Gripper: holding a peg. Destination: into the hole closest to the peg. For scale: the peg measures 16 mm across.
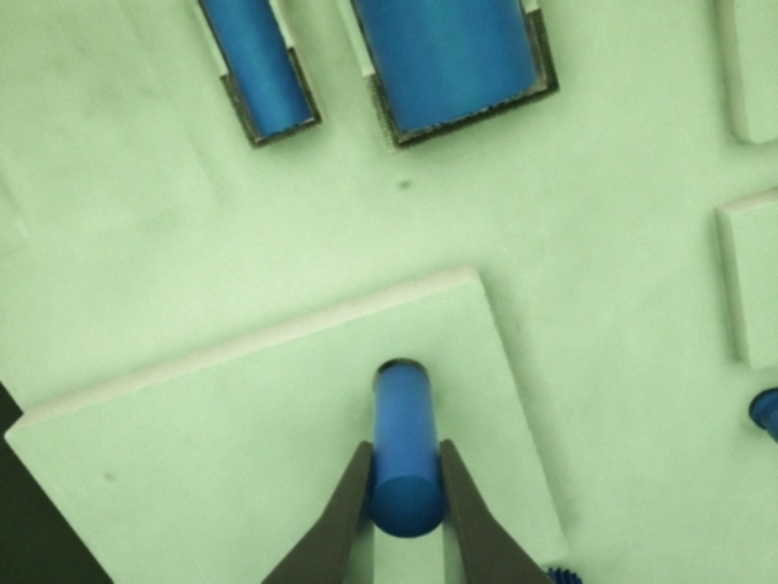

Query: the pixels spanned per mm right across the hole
3.5
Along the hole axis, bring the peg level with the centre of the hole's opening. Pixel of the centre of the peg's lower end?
[403, 385]
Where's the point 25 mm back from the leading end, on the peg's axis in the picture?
[405, 437]
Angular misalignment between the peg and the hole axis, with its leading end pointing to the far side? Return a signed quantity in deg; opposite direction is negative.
+5
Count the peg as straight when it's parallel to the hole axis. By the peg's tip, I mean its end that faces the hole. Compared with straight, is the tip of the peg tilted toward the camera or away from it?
The tip is tilted 5° away from the camera.
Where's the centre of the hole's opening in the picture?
[401, 384]
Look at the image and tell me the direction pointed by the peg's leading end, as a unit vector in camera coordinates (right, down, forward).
[0.01, -0.31, 0.95]
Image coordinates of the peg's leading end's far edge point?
[403, 413]
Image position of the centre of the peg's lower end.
[403, 388]
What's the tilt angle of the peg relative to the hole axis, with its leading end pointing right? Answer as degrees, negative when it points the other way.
-1
